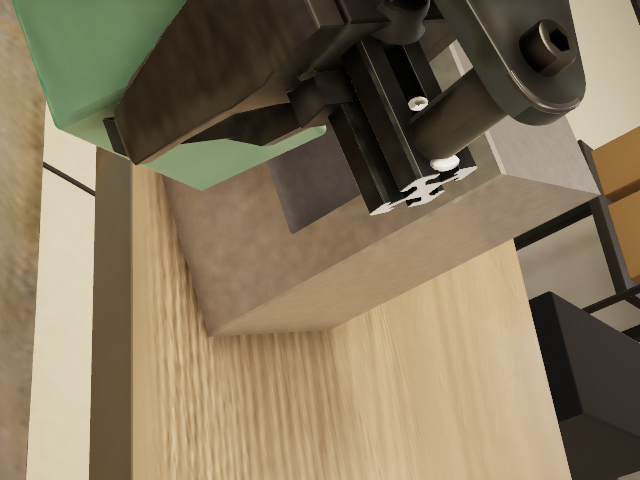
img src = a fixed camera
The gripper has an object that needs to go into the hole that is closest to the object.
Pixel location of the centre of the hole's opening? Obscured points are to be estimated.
(321, 138)

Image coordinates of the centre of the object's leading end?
(239, 99)

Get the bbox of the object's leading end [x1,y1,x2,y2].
[153, 6, 329, 192]

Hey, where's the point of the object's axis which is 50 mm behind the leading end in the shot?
(139, 22)

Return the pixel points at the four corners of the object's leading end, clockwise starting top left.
(153, 67), (277, 6), (329, 133), (201, 192)

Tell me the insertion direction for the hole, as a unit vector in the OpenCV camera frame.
[0.60, 0.04, 0.80]

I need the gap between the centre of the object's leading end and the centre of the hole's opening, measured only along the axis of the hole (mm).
20.3 mm

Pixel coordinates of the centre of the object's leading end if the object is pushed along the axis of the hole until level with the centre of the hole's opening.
(299, 113)

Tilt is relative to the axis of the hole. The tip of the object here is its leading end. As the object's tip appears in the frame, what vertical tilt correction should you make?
Tip tilted up

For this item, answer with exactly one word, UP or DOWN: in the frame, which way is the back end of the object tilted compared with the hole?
UP

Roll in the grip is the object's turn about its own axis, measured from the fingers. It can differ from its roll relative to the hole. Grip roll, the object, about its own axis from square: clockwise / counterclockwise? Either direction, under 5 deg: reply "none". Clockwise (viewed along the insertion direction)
none

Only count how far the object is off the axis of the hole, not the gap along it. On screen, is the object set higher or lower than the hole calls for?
higher

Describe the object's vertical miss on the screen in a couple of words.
Too far up

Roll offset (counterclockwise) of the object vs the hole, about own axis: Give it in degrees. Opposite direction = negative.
0.4

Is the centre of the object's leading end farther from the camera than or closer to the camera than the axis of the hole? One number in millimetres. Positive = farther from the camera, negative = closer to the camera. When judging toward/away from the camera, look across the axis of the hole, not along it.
7.8

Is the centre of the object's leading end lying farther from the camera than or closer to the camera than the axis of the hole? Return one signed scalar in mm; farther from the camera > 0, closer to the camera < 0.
7.8

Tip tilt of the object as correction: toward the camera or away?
As correction, the tip should be tilted 21.7° toward the camera.
